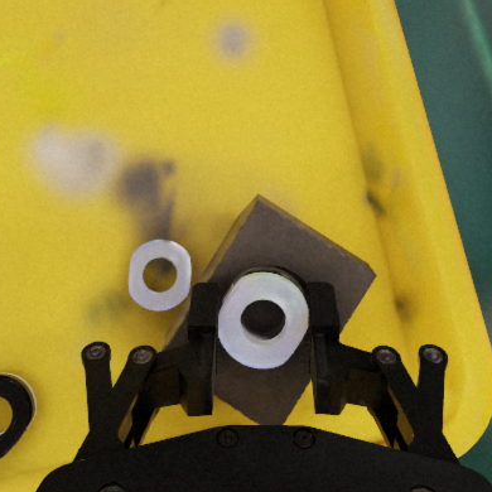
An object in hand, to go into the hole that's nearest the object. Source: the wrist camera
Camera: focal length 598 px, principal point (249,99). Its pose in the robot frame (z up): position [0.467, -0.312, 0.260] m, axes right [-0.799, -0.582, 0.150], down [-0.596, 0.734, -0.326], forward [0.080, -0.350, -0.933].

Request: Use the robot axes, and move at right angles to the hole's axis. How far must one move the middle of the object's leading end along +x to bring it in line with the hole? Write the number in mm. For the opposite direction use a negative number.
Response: -4.1
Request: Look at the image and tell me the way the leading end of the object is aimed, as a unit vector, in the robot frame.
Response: [0.09, -0.37, -0.92]
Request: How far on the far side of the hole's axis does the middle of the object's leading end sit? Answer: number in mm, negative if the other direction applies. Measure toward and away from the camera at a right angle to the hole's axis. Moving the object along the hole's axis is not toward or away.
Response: -4.0
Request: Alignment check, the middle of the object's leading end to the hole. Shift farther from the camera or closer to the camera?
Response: Farther
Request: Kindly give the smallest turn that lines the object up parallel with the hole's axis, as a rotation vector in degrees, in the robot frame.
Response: [2, 2, -1]
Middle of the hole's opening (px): (269,313)
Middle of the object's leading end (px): (262,309)
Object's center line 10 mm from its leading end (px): (263,323)
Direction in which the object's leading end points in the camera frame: [0.00, -0.03, 1.00]
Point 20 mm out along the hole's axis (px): (270,336)
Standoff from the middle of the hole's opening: 8.6 mm
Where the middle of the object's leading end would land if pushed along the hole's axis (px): (262,301)
